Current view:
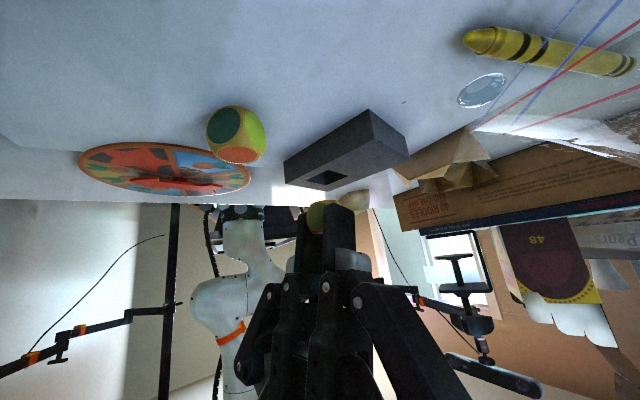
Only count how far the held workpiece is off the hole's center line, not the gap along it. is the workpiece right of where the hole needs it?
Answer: no

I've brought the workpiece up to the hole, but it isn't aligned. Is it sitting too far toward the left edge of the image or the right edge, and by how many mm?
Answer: The left edge, 4 mm
